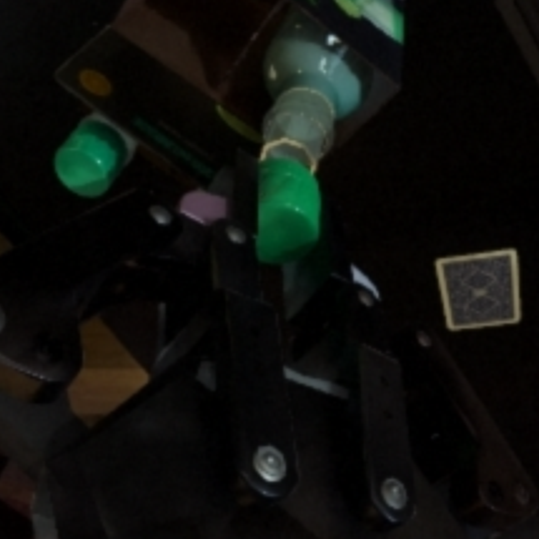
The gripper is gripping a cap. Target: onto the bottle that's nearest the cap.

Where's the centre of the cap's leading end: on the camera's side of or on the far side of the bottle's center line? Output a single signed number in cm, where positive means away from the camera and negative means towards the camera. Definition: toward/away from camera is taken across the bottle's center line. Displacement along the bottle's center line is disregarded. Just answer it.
-0.55

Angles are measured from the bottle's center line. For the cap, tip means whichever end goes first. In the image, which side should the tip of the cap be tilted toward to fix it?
Right

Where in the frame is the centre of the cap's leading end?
x=278, y=189

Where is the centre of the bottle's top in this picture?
x=287, y=163

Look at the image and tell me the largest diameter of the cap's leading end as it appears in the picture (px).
81 px

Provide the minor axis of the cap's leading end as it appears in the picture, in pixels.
61 px

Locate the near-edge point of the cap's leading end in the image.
x=288, y=159

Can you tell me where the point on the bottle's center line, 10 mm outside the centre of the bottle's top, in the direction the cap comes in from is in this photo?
x=281, y=181

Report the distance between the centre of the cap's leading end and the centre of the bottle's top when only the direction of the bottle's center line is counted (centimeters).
2.13 cm

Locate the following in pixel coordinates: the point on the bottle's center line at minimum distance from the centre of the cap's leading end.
x=274, y=202

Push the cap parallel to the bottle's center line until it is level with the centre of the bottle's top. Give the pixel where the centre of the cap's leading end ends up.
x=291, y=150
